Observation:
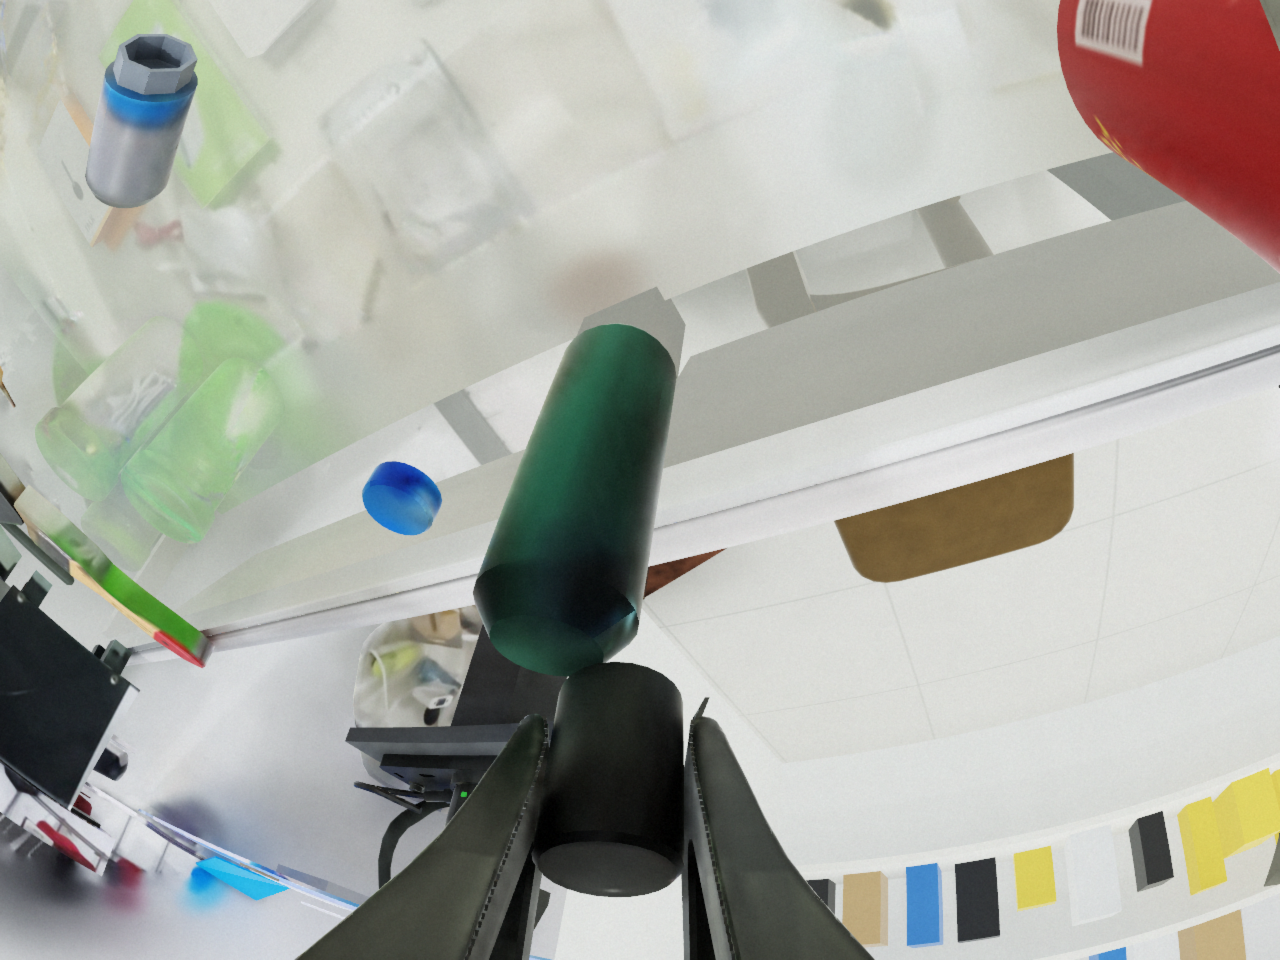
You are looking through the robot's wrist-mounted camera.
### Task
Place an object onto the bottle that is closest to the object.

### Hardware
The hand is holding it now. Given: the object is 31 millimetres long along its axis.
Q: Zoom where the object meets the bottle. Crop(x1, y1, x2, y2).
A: crop(400, 560, 800, 960)
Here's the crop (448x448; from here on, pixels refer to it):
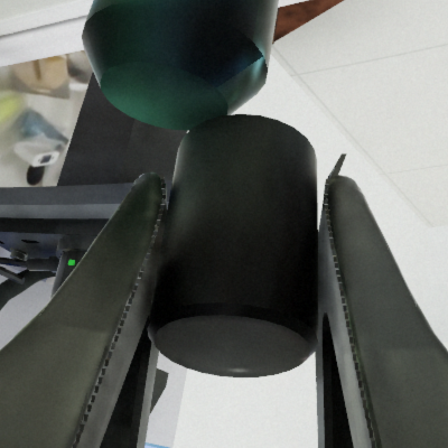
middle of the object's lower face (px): (247, 161)
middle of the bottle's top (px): (163, 98)
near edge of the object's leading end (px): (259, 115)
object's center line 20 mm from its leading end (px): (237, 273)
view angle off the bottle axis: 62°
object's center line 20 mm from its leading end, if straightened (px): (225, 286)
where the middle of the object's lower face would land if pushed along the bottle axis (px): (250, 140)
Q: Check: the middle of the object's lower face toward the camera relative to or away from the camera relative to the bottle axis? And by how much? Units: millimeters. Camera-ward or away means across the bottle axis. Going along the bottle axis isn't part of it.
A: 7 mm away
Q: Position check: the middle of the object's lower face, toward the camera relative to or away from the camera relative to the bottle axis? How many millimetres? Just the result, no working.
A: 7 mm away
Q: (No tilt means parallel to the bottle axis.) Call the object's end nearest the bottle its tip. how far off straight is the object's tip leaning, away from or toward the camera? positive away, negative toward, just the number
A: +15°
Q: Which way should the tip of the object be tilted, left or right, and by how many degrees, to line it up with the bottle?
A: Right, 2 degrees
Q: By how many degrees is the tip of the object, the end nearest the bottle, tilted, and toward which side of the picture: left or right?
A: 2° to the left
